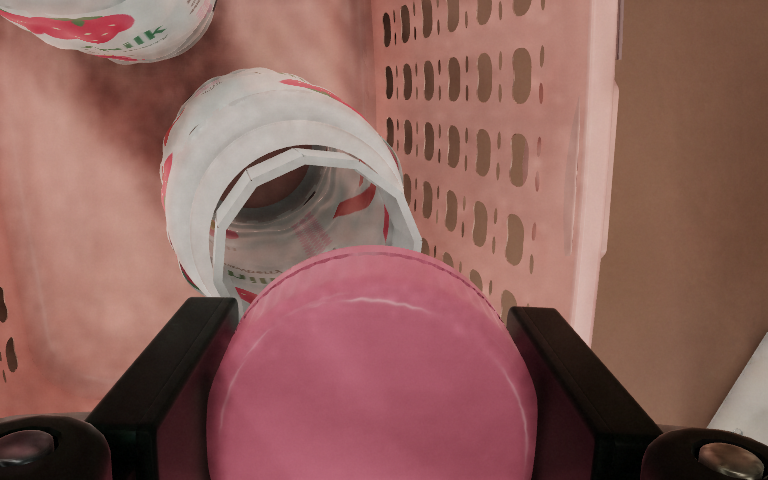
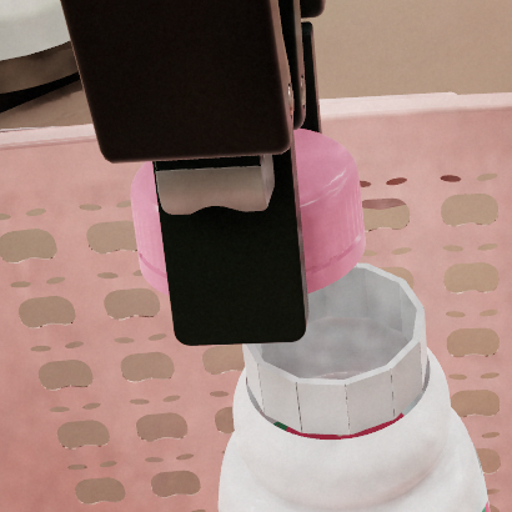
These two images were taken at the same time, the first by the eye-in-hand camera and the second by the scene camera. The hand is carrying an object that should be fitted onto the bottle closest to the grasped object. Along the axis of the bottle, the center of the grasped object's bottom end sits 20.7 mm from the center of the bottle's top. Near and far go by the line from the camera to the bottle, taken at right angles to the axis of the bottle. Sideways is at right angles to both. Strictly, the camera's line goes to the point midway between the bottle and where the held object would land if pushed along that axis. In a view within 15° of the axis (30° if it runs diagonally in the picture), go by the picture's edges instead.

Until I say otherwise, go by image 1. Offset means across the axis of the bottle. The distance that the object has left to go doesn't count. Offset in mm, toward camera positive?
-12.8 mm
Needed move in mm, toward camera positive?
12.8 mm
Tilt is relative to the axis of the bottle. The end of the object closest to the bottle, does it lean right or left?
It leans right.
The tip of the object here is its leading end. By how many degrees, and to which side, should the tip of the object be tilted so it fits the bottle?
10.7° to the left
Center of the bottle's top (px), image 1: x=321, y=261
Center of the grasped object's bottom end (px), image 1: x=371, y=385
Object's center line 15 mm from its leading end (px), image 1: x=373, y=444
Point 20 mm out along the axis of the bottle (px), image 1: x=344, y=299
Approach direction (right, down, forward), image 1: [-0.24, -0.22, 0.95]
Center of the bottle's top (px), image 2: x=332, y=320
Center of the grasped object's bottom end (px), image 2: x=252, y=250
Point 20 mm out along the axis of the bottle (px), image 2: x=323, y=237
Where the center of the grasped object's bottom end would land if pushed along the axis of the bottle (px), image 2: x=264, y=336
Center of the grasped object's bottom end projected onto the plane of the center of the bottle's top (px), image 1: x=344, y=332
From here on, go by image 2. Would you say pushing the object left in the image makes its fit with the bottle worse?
Yes
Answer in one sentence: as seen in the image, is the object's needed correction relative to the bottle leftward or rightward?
Its needed correction is rightward.
